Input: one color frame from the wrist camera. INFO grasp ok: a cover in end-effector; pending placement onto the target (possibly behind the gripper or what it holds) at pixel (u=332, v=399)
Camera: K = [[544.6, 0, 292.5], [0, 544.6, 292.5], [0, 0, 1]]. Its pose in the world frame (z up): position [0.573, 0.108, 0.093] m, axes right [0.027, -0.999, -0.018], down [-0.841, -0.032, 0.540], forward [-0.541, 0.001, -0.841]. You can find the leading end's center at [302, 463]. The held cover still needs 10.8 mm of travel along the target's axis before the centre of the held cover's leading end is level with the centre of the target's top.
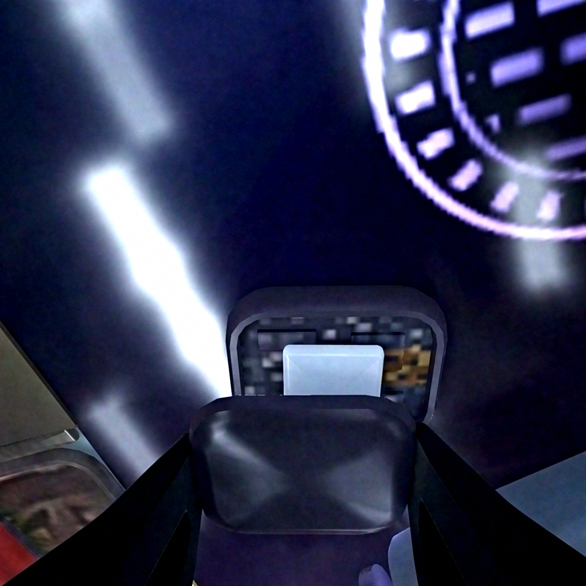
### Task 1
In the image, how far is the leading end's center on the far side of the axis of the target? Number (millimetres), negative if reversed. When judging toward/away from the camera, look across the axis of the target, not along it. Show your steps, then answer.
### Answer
Leading end at [302, 463], target at [332, 399]
Gap along the axis ≈ 10.8 mm
Pushed straight on, it lands at [303, 422]
Its miss has a component of 23.0 px farther from the camera
Scale that way ≈ 3.45 px/mm
Offset = 23.0 / 3.45 = 6.7 mm
So: 6.7
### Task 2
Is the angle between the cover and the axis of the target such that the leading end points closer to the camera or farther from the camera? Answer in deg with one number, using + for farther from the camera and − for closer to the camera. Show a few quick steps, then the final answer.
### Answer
Leading end at [302, 463]
10 mm back along its center line: [302, 505]
If it were straight, that would be at [302, 507]
The difference has a component of 1.8 px closer to the camera
At about 3.48 px/mm, that's 1.8 / 3.48 = 0.5 mm
Its tail end leans asin(0.5 / 10) = 3° that way, so its leading end points farther from the camera
So: 3
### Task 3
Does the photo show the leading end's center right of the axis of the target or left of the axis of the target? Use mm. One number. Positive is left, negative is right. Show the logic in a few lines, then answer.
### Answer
Leading end at [302, 463], target at [332, 399]
Gap along the axis ≈ 10.8 mm
Pushed straight on, it lands at [303, 422]
Its miss has a component of 29.7 px left
Scale that way ≈ 4.76 px/mm
Offset = 29.7 / 4.76 = 6.2 mm
So: 6.2
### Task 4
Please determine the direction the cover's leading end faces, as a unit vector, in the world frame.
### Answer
[-0.05, 0.00, -1.00]
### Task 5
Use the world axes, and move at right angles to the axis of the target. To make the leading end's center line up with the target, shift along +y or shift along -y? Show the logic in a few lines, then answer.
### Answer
Move right ≈ 6.2 mm, along [0.07, -1.00, 0.00]
Move farther from the camera ≈ -6.7 mm, along [-1.00, -0.07, 0.00]
y: 6.2 × -1.0 + -6.7 × -0.07 = -5.7 mm
So: -y
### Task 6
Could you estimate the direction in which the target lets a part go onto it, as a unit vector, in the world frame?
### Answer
[0.00, 0.00, -1.00]
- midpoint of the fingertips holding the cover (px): [303, 450]
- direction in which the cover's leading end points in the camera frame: [0.02, -0.50, 0.87]
